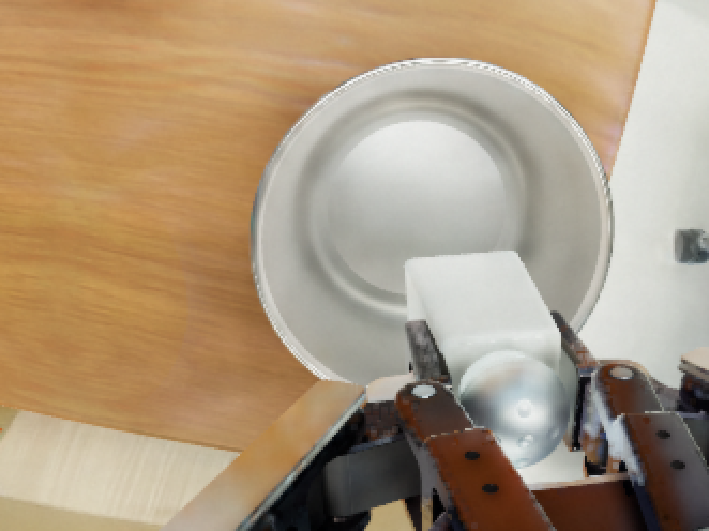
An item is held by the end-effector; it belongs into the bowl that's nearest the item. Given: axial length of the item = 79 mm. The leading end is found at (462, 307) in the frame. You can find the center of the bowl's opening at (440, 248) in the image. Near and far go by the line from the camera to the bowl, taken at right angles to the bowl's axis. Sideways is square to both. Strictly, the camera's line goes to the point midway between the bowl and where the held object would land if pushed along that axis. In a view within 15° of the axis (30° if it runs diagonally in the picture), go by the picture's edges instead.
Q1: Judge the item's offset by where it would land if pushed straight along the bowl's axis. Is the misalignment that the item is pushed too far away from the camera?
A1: Yes
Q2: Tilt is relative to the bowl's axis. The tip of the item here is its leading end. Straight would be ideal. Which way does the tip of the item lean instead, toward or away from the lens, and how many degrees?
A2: Away from the lens, 2°
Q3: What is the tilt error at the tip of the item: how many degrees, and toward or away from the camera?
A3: 2° away from the camera
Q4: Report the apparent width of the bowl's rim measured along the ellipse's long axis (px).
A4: 354
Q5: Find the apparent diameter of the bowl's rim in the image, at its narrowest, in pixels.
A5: 334
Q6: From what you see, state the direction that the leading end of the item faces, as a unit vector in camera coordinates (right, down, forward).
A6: [-0.01, -0.36, 0.93]
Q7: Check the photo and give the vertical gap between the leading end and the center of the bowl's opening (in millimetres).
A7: 6.7
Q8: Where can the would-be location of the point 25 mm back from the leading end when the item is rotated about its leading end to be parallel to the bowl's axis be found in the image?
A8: (480, 341)
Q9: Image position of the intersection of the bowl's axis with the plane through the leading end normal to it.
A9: (444, 255)
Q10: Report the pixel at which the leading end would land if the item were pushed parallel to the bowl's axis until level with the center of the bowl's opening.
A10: (458, 299)
